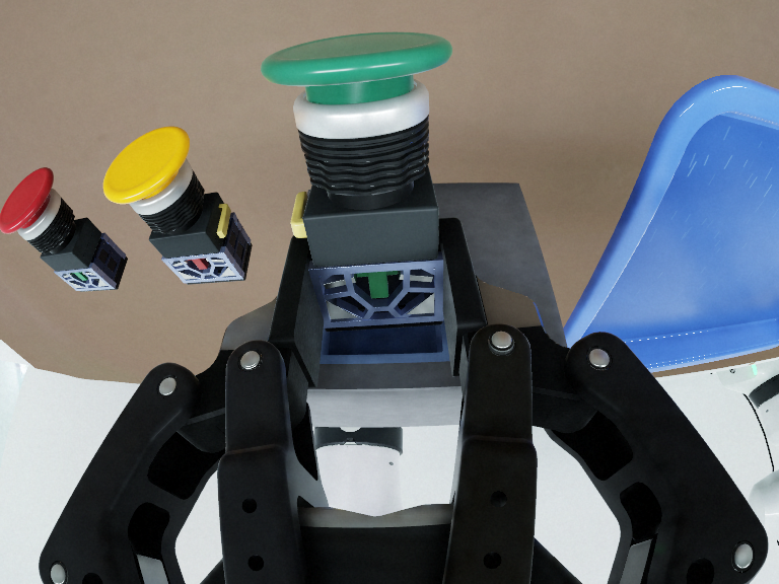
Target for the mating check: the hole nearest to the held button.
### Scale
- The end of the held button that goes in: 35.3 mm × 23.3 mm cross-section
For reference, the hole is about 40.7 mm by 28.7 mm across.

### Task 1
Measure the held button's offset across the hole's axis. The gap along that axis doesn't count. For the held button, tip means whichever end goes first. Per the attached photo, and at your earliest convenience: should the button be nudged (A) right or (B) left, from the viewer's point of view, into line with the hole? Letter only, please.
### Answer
B
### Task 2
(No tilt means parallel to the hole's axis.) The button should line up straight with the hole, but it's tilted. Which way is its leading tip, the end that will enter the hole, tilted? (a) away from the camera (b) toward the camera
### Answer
b
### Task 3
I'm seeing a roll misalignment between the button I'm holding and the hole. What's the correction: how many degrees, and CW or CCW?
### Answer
2.0° CW
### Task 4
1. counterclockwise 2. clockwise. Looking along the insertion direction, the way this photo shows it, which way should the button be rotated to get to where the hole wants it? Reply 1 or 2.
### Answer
2
